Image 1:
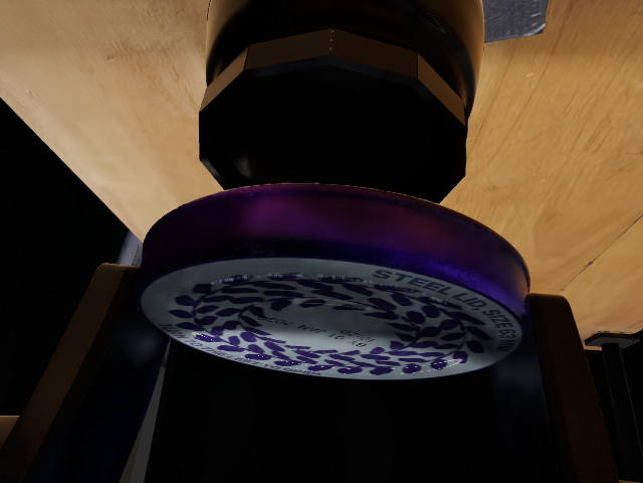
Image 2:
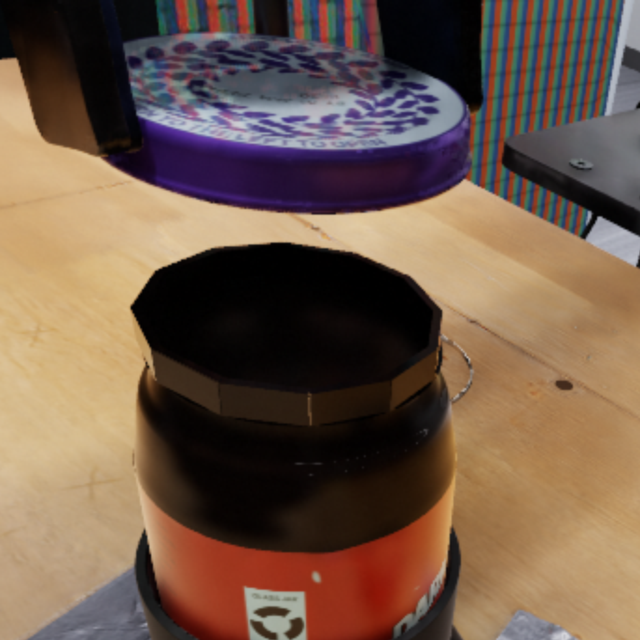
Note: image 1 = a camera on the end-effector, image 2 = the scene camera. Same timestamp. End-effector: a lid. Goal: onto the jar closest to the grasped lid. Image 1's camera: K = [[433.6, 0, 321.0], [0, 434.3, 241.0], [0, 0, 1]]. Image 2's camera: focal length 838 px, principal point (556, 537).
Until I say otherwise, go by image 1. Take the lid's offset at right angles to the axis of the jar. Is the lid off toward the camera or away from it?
toward
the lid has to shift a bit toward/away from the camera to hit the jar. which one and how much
away, 5 mm
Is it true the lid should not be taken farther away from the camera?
No
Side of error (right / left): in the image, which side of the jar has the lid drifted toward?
Right
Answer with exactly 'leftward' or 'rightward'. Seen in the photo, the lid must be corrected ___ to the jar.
leftward
